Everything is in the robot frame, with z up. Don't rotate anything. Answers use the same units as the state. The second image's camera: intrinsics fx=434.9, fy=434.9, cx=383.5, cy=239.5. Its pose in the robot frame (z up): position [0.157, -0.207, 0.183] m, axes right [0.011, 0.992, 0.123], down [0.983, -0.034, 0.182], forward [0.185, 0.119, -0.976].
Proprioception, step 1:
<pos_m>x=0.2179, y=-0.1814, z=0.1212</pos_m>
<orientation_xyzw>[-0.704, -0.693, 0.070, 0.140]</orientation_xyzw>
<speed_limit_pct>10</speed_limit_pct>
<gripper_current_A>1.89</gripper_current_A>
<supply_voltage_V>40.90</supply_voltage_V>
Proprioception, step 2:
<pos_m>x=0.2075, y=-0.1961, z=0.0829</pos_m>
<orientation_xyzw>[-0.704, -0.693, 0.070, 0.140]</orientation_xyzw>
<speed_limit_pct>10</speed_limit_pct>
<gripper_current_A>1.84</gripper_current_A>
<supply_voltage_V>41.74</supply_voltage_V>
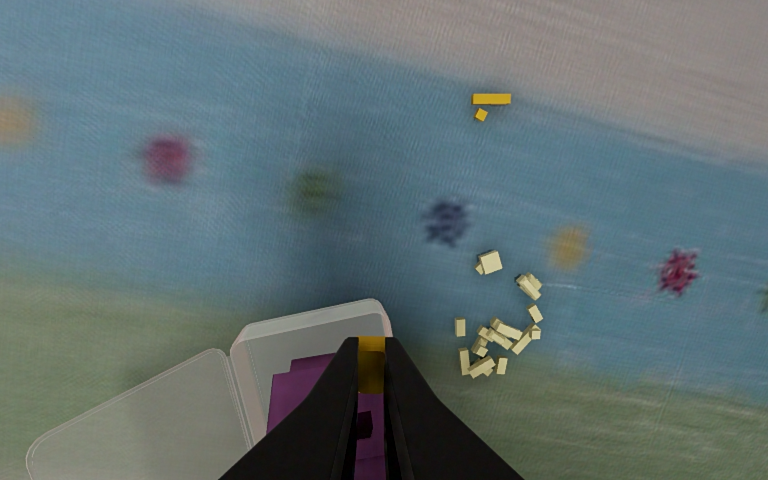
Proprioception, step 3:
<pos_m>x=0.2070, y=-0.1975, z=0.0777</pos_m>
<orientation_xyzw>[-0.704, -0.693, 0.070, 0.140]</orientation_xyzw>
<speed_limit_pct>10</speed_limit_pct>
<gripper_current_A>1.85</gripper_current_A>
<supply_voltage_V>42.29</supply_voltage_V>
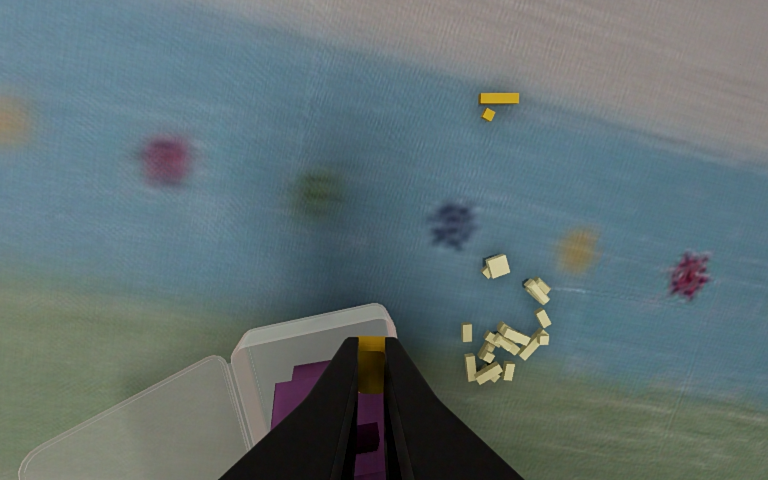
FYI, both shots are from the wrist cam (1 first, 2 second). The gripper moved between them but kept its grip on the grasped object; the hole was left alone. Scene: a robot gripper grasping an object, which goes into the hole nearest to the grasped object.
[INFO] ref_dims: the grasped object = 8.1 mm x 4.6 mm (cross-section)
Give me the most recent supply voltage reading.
42.29 V

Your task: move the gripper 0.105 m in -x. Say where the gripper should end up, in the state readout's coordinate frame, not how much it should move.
x=0.1020, y=-0.1975, z=0.0777

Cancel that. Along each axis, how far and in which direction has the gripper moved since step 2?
x=-0.0005, y=-0.0014, z=-0.0052

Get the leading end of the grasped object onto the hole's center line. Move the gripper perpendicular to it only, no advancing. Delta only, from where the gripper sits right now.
x=0.0010, y=-0.0057, z=0.0012
